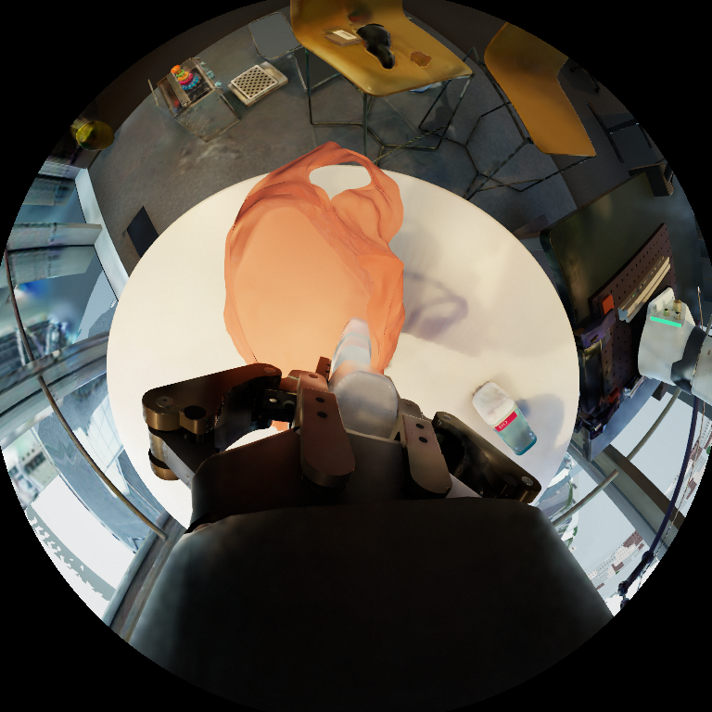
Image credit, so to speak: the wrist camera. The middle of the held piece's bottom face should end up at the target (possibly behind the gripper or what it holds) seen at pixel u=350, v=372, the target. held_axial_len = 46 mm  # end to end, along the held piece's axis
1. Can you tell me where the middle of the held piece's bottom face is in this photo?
[349, 399]

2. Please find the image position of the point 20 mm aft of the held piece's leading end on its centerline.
[352, 410]

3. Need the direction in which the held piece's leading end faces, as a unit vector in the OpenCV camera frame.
[-0.10, -0.08, 0.99]

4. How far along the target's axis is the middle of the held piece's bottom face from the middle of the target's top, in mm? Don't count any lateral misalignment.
40 mm

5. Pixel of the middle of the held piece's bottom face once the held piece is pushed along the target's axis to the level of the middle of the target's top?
[351, 372]

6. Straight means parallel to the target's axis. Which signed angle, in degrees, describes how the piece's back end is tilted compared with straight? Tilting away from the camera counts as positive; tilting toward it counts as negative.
-14°

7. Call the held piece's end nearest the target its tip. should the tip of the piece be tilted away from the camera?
no

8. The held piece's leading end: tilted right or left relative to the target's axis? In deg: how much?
Left, 5 degrees

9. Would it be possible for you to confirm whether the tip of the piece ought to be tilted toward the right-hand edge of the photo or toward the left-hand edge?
It ought to be tilted toward the right-hand edge.
